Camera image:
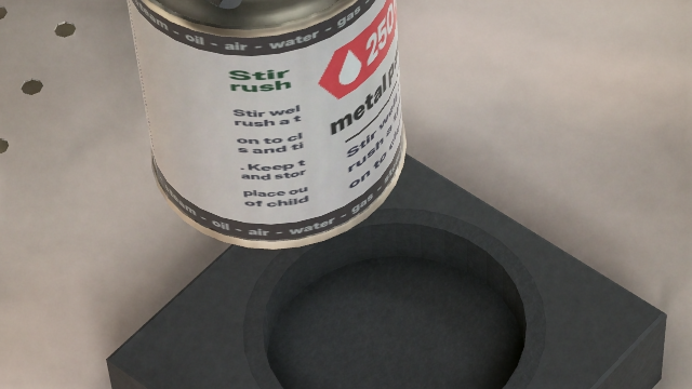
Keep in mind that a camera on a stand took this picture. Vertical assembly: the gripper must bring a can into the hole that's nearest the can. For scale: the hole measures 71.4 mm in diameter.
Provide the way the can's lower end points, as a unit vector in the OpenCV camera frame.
[0.05, 0.64, 0.77]
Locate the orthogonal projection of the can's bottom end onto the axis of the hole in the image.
[387, 185]
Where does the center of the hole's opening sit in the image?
[394, 325]
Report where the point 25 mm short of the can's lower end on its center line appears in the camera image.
[271, 84]
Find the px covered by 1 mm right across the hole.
3.7
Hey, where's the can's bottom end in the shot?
[278, 149]
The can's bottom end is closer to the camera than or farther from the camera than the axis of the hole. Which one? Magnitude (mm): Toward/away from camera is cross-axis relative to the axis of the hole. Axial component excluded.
14 mm farther
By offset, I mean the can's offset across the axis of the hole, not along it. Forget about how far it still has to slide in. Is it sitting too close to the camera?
No
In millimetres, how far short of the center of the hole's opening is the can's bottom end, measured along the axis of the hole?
60 mm
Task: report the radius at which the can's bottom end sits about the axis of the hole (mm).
31
